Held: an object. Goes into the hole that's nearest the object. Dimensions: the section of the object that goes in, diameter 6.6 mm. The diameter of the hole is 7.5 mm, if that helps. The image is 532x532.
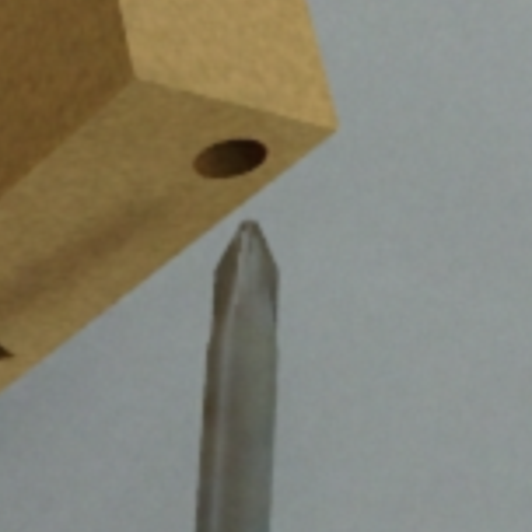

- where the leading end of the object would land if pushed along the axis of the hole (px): (232,148)
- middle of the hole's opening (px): (230,158)
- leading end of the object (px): (249,223)

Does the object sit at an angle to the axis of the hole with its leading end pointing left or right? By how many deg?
right, 15 degrees

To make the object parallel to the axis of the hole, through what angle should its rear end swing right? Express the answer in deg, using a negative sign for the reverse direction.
+15
